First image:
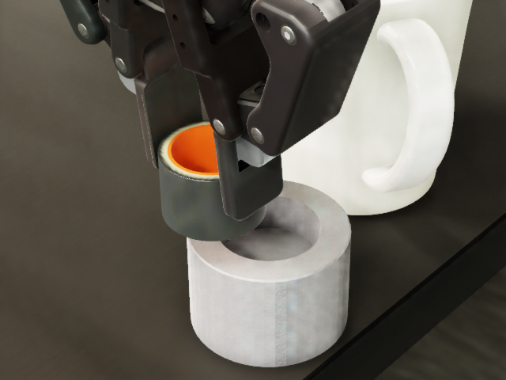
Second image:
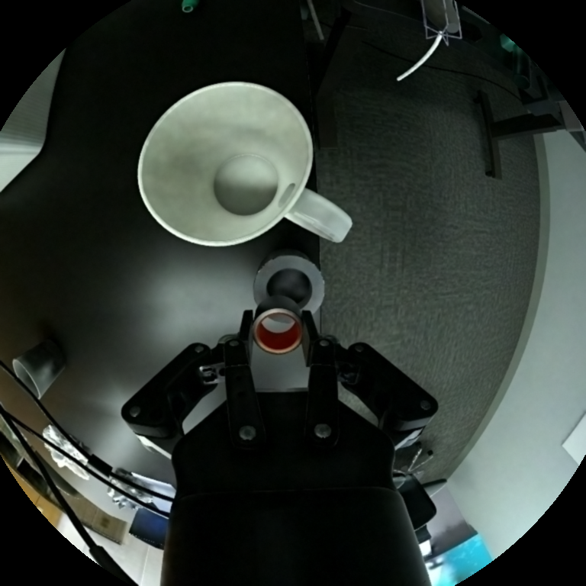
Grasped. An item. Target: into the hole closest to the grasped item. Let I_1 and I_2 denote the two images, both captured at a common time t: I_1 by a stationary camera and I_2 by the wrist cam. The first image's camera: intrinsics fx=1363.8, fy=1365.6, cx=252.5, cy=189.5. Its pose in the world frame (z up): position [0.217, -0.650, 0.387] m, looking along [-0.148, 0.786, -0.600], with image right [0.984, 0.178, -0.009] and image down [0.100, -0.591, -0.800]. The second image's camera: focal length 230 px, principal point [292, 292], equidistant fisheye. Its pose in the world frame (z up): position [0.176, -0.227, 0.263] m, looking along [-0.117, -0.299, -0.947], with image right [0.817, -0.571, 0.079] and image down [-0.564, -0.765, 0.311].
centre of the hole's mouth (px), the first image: [268, 227]
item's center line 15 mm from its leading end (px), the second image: [278, 325]

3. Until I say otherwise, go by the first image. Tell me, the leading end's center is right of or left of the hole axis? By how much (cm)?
left, 1.89 cm

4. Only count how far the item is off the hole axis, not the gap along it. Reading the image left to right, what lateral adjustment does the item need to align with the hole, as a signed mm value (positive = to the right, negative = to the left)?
+18.9 mm
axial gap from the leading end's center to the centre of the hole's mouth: 1.23 cm
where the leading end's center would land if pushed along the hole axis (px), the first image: [215, 237]

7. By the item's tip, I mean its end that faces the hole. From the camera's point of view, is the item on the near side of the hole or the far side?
The near side.
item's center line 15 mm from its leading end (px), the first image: [212, 173]
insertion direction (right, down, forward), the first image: [0.01, 0.80, 0.60]
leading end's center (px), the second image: [278, 317]
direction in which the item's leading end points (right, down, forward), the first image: [0.02, 0.80, 0.60]
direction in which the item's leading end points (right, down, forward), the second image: [-0.07, -0.31, 0.95]
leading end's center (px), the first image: [214, 209]
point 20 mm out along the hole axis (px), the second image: [291, 299]
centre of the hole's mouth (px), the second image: [289, 291]
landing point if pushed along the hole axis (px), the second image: [277, 311]

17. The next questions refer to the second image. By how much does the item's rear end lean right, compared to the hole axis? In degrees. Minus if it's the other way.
0

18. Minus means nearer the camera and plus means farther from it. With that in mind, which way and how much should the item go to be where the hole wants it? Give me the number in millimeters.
-16.1 mm
